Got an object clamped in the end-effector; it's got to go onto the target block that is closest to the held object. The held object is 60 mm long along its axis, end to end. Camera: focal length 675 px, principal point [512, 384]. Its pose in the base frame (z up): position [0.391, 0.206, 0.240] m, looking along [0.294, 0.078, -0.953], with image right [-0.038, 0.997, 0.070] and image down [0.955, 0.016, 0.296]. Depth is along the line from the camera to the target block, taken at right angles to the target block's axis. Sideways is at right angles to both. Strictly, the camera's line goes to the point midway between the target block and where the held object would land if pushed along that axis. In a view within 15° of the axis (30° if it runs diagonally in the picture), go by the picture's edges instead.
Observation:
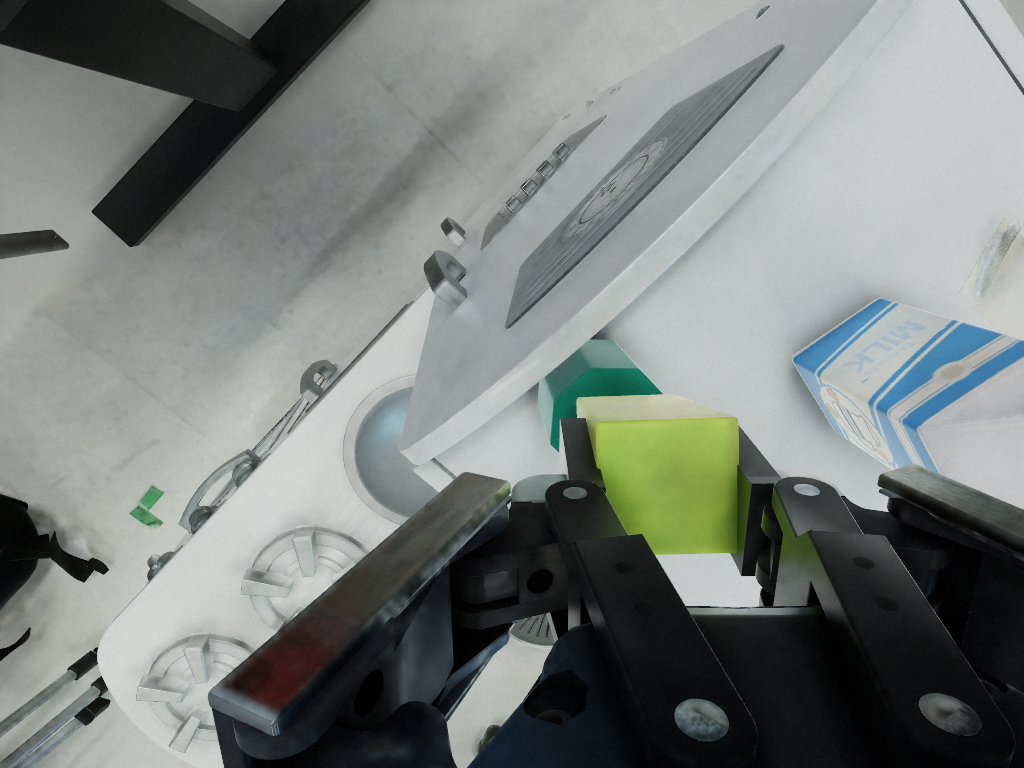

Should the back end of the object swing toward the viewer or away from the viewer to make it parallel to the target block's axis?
away
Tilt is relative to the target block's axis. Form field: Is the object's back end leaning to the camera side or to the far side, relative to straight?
The back end leans 14.4° to the camera side.
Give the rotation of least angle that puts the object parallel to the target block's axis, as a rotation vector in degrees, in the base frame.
[-6, 13, 0]
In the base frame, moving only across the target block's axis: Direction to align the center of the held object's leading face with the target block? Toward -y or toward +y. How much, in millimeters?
-y, 1.7 mm
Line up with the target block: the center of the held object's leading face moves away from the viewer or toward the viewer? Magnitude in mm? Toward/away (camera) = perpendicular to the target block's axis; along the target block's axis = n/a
toward, 0.9 mm
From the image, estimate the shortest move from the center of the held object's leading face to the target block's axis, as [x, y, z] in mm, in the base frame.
[0.0, -1.7, 0.0]
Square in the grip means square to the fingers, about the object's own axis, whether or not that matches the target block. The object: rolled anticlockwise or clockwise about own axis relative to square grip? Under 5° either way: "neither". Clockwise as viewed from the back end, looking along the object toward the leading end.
neither
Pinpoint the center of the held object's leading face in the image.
[627, 443]
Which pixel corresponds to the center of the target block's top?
[610, 424]
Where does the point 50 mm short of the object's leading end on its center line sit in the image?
[659, 477]
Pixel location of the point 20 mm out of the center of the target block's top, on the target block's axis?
[625, 449]
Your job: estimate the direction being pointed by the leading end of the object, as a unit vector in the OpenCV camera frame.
[0.03, -0.07, 1.00]
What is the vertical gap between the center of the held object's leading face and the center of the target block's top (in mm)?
15.9 mm
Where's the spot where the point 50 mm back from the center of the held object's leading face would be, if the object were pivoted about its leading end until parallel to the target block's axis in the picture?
[678, 527]
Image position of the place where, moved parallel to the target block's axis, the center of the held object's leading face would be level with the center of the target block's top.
[615, 424]
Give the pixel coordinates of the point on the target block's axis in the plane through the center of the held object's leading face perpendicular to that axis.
[621, 443]
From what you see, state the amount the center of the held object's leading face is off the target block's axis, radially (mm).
1.7 mm
